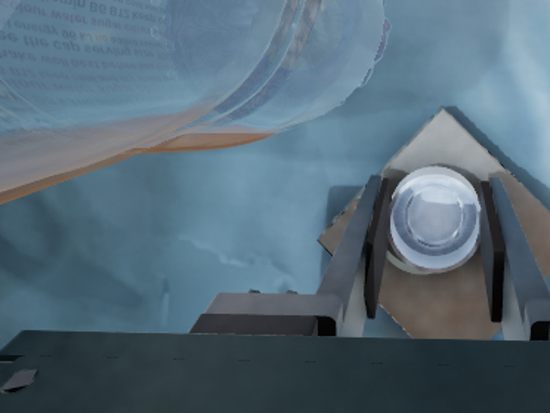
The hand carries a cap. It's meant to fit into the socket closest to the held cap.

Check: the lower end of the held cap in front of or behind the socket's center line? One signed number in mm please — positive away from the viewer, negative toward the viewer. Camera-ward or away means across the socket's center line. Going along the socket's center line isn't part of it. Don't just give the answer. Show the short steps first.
Leading end at [434, 211], socket at [422, 225]
Gap along the axis ≈ 4.6 mm
Pushed straight in, it lands at [434, 208]
Its miss has a component of 18.0 px toward the viewer
Scale that way ≈ 2.68 px/mm
Offset = 18.0 / 2.68 = 6.7 mm
=> -6.7
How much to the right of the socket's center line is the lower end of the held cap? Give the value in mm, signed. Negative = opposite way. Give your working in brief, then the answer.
Leading end at [434, 211], socket at [422, 225]
Gap along the axis ≈ 4.6 mm
Pushed straight in, it lands at [434, 208]
Its miss has a component of 12.1 px to the right
Scale that way ≈ 2.6 px/mm
Offset = 12.1 / 2.6 = 4.7 mm
=> +4.7
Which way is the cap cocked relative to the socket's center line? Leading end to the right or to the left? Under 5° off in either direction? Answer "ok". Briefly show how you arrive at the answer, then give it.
Leading end at [434, 211]
10 mm back along its center line: [434, 221]
If it were straight, that would be at [434, 219]
The difference has a component of 0.2 px to the left
At about 2.82 px/mm, that's 0.2 / 2.82 = 0.1 mm
Its tail end leans asin(0.1 / 10) = 1° that way, so its leading end points to the right
=> ok
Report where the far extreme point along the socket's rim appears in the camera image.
[420, 274]
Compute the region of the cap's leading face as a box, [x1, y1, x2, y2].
[389, 165, 480, 257]
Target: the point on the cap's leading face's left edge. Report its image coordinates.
[389, 209]
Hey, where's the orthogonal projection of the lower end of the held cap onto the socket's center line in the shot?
[421, 229]
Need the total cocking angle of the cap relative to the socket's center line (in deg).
4°
